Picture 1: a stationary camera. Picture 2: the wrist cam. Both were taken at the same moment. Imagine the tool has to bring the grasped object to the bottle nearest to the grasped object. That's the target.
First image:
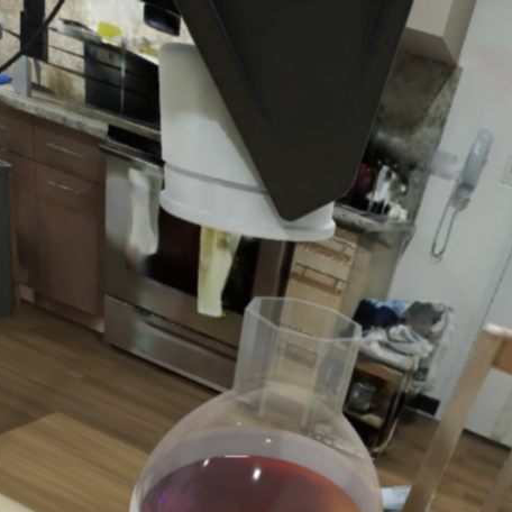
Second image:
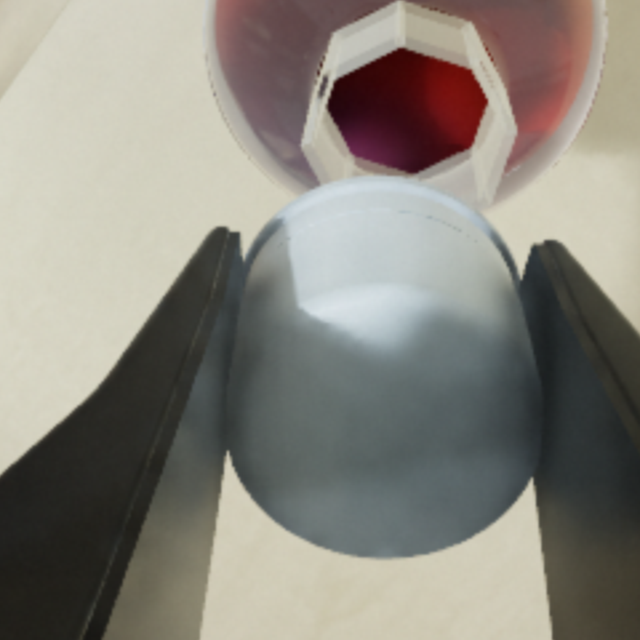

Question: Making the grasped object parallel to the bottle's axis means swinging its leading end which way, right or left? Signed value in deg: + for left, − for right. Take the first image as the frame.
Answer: 5.4
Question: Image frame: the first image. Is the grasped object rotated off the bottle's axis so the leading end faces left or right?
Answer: Right
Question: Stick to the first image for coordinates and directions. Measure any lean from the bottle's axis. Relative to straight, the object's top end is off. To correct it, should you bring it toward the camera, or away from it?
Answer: away
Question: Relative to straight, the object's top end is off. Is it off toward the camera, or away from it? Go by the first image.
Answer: toward
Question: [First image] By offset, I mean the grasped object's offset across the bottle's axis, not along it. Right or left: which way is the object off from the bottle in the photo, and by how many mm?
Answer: Left, 14 mm
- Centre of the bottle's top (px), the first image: (307, 317)
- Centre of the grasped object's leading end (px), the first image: (251, 218)
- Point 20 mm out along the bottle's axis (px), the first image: (330, 218)
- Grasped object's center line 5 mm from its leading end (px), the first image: (253, 189)
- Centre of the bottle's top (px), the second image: (408, 139)
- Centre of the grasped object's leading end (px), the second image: (378, 304)
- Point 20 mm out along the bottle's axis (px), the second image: (410, 197)
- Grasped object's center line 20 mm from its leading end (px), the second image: (381, 412)
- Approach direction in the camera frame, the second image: [0.05, -0.23, 0.97]
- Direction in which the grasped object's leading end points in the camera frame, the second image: [0.02, -0.33, 0.94]
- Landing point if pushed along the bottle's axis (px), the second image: (380, 248)
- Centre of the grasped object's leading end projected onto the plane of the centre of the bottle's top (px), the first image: (238, 299)
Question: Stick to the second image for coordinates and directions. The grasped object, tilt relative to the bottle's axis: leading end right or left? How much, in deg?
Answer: Left, 1.3 degrees
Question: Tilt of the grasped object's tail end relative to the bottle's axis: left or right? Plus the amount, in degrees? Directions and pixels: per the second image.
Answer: Right, 1.3 degrees
